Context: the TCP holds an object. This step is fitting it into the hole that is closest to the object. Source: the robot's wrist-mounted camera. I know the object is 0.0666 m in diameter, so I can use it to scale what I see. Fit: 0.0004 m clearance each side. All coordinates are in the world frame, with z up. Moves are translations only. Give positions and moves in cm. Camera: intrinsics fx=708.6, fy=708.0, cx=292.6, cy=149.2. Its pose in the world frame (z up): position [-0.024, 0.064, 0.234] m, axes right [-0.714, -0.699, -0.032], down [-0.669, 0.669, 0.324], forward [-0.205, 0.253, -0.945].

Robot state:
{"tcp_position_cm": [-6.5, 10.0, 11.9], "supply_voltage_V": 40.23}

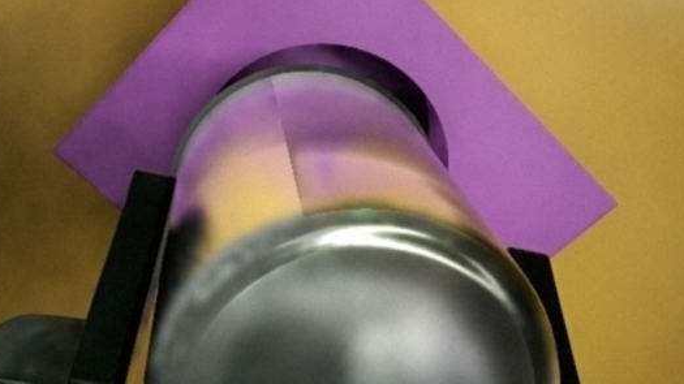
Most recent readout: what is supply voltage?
40.23 V

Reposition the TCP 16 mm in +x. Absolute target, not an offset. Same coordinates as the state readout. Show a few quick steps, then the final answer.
Now at [-6.5, 10.0, 11.9]
Move by [1.6, 0.0, 0.0]
x: -6.5 + 1.6 = -4.9
y: 10.0 + 0.0 = 10.0
z: 11.9 + 0.0 = 11.9
Final answer: [-4.9, 10.0, 11.9]
